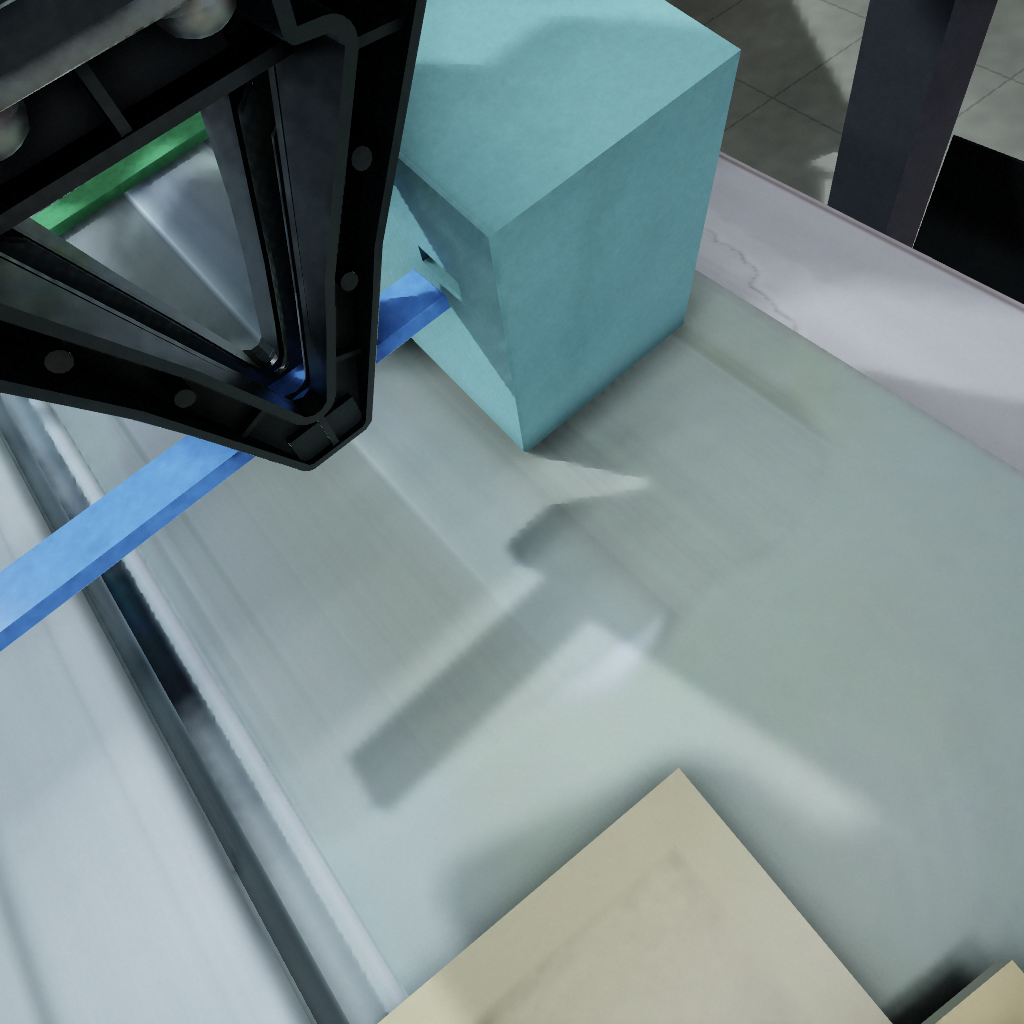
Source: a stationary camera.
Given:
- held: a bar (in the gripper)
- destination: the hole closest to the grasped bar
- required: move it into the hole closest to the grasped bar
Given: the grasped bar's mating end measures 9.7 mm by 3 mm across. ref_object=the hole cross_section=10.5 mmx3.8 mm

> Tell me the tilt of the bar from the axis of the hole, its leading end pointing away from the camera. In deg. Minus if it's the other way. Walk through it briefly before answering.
If it were straight, the bar would be seen about 74° from end-on
It's seen about 73° from end-on
Its tail end leans 74 - 73 = 1° closer to the camera, so its leading end points farther from the camera
Answer: 1
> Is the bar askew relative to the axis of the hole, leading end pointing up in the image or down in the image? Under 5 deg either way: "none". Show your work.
Leading end at [432, 287]
50 mm back along its center line: [179, 474]
If it were straight, that would be at [181, 475]
The difference has a component of 1.4 px up in the image
At about 6.84 px/mm, that's 1.4 / 6.84 = 0.2 mm
Its tail end leans asin(0.2 / 50) = 0° that way
Answer: none
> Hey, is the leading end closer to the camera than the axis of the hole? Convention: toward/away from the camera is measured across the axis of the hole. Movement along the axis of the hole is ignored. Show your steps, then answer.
Leading end at [432, 287], hole at [439, 271]
Gap along the axis ≈ 2.0 mm
Pushed straight in, it lands at [442, 280]
Its miss has a component of 3.3 px farther from the camera
Scale that way ≈ 1.75 px/mm
Offset = 3.3 / 1.75 = 1.9 mm
Answer: No
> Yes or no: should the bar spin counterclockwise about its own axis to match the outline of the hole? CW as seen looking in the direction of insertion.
No
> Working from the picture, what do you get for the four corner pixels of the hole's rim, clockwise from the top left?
[417, 245], [458, 282], [461, 298], [422, 260]
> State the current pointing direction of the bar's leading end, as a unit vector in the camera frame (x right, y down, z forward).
[0.75, -0.63, 0.19]
